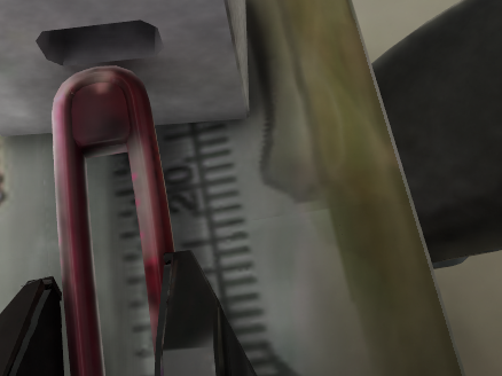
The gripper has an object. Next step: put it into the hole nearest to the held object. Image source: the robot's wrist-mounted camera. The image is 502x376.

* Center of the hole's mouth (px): x=99, y=44
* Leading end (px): x=98, y=72
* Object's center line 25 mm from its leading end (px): x=110, y=194
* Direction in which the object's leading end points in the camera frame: [-0.08, -0.93, 0.36]
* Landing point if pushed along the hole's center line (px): x=98, y=61
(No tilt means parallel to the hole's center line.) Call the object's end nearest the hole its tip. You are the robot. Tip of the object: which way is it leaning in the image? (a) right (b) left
b
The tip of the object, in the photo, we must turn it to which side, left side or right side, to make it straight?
right
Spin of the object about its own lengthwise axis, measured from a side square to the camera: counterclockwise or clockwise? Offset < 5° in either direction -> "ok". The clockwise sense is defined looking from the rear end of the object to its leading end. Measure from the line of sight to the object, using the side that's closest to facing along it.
Counterclockwise
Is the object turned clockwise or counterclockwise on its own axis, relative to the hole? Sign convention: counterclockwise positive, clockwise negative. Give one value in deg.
-5
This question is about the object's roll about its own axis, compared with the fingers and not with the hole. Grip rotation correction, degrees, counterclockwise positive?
+6°
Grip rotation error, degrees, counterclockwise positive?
-6°
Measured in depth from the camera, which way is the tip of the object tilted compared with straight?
Toward the camera
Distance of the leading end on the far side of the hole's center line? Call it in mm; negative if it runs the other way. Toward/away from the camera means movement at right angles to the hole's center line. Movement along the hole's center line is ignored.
6
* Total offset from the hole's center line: 6 mm
